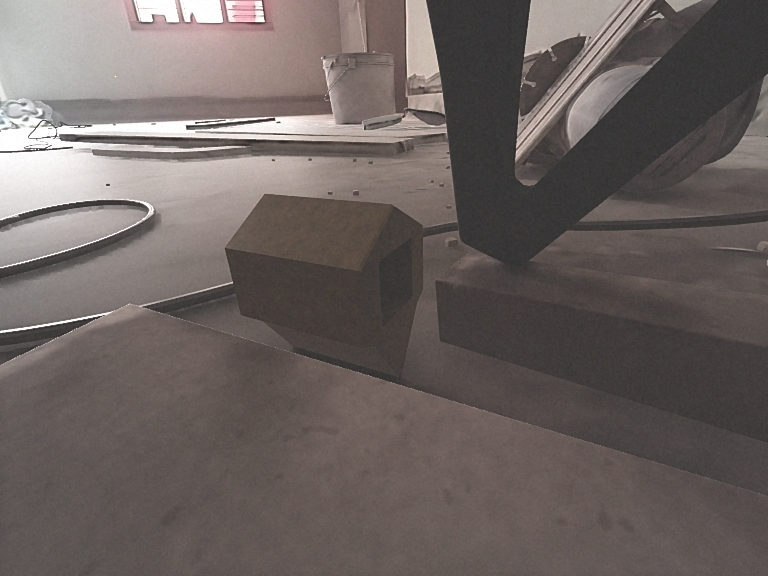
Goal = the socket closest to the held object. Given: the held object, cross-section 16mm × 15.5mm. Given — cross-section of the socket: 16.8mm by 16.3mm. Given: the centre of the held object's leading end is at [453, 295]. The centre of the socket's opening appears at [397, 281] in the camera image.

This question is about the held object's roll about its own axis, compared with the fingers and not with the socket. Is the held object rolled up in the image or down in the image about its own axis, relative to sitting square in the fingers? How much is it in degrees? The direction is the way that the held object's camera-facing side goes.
0°
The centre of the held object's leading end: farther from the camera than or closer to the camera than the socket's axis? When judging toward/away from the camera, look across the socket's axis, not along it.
Farther
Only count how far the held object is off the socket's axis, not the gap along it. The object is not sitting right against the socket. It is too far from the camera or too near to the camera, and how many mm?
Too far from the camera, by 3.0 mm.
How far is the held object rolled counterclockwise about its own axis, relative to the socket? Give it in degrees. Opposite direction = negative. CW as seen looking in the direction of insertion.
2
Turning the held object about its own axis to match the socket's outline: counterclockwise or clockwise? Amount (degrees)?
Clockwise, 2°
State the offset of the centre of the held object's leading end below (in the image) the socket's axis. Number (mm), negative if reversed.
0.9
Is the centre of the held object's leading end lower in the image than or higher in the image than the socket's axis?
Lower
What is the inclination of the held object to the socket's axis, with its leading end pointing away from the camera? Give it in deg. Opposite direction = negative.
11
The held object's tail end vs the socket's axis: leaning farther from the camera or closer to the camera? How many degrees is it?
Closer, 11°
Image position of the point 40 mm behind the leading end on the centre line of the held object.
[664, 342]
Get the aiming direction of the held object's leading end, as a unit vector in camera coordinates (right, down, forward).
[-0.78, -0.19, 0.60]
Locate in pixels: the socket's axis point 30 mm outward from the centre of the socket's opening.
[530, 304]
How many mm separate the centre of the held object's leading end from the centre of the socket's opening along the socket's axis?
13.2 mm
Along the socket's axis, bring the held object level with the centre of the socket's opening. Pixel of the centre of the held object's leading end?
[401, 285]
